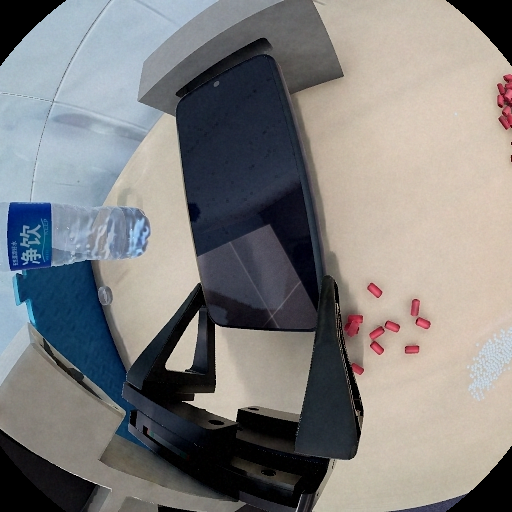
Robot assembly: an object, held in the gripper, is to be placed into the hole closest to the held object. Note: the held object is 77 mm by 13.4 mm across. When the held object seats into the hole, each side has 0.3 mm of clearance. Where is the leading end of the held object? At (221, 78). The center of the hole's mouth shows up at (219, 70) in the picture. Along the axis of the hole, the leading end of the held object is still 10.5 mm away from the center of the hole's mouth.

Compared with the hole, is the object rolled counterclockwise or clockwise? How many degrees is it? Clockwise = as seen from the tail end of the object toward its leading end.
clockwise, 1°
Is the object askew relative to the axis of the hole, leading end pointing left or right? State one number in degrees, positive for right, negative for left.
-1
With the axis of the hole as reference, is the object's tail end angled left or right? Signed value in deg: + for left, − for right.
-1
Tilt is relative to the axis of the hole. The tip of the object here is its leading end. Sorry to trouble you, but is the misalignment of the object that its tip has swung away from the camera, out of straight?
No
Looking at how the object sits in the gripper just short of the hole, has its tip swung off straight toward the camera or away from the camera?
Its tip has swung 7° toward the camera.
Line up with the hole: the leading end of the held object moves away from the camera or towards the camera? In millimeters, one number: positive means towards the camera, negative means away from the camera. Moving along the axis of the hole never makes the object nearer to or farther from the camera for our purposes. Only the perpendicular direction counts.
-0.5
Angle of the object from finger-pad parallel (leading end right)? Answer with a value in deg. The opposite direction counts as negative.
0
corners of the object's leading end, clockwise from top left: (178, 98), (262, 50), (271, 61), (190, 104)
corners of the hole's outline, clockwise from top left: (173, 94), (264, 36), (274, 49), (186, 101)
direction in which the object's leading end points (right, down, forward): [-0.18, -0.98, -0.10]
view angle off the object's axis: 49°
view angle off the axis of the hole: 40°
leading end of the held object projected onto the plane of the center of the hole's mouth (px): (219, 69)
